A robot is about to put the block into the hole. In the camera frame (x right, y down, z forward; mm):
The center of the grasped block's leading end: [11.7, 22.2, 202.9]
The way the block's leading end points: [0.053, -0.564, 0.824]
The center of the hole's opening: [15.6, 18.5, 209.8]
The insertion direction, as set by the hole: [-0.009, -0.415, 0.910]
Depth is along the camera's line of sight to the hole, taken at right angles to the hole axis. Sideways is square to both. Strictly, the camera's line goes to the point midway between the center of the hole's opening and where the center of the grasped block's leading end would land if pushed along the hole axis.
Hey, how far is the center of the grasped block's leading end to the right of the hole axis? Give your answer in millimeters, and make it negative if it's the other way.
-4

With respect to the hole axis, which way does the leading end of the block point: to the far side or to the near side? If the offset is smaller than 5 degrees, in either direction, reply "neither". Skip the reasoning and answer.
near side

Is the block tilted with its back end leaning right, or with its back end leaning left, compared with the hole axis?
left
